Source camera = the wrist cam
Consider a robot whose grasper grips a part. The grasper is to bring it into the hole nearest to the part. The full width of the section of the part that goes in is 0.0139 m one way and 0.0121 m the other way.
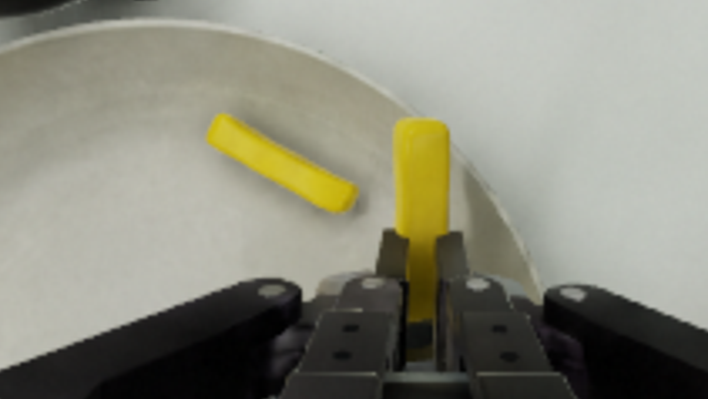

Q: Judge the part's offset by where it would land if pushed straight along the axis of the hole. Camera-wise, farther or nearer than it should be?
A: Farther
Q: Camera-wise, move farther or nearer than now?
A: Nearer
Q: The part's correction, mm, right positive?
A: -3.4 mm
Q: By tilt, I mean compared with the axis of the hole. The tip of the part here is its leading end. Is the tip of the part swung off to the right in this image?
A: No.
